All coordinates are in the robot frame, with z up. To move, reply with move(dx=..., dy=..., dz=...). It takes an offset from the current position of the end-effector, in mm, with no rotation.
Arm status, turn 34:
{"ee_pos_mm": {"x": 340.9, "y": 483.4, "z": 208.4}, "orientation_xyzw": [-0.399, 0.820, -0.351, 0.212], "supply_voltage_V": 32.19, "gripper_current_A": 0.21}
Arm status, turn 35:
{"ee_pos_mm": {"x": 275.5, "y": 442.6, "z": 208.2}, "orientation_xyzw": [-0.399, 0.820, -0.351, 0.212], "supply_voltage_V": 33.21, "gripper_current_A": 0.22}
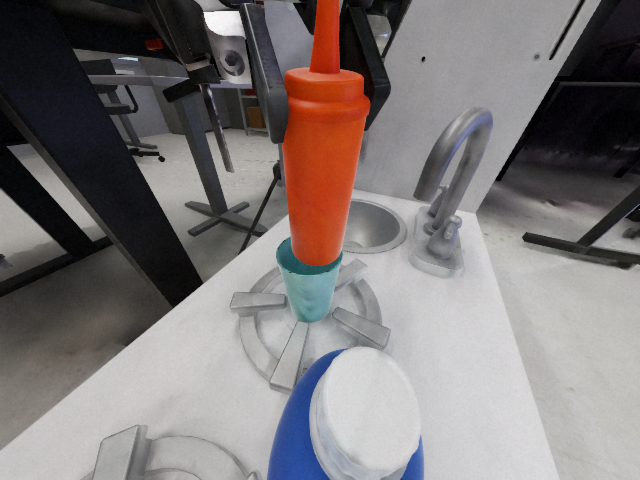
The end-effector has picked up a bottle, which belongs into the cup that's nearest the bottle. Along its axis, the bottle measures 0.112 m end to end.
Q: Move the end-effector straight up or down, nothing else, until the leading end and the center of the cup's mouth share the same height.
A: move(dx=0.0, dy=0.0, dz=-7.3)
